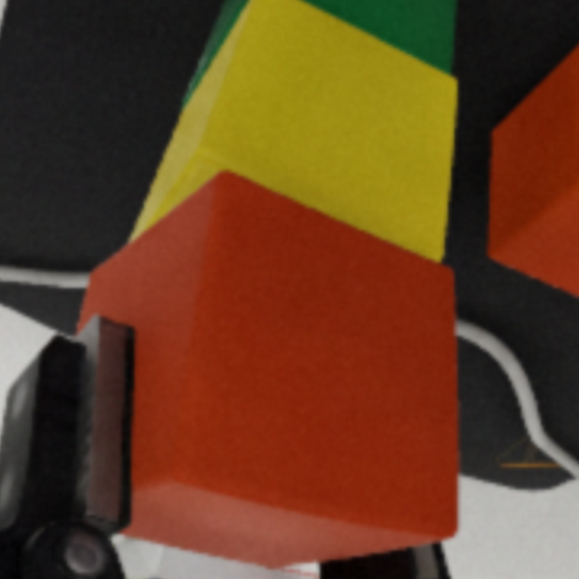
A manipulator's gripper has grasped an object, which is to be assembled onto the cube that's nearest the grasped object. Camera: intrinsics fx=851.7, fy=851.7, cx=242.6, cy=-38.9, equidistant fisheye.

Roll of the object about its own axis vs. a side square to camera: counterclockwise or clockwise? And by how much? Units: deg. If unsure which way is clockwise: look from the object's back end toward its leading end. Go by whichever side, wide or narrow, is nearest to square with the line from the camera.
Clockwise, 32°
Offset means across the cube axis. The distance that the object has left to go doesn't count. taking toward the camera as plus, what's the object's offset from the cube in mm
+6.8 mm
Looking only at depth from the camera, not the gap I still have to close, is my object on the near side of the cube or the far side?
It's on the near side.
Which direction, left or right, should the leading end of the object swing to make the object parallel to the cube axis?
Right
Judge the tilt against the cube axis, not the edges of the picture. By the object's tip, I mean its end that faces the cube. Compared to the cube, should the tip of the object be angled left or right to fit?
Right.
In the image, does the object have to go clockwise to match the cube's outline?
No.
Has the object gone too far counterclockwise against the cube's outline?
No
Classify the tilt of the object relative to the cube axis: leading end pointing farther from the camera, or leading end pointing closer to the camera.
Closer
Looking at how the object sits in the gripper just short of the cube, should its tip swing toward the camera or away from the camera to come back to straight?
Its tip should swing 4° away from the camera.
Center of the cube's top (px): (267, 272)
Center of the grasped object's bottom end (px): (265, 272)
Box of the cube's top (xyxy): [115, 151, 446, 360]
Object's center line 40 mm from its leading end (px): (241, 479)
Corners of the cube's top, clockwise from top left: (197, 151), (446, 262), (320, 360), (115, 273)
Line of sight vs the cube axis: 57°
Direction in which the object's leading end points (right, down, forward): [0.11, -0.65, 0.75]
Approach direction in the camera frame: [0.23, -0.57, 0.79]
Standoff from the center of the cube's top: 4.5 mm
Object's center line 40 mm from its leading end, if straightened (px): (210, 469)
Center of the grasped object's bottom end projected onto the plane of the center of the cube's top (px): (270, 253)
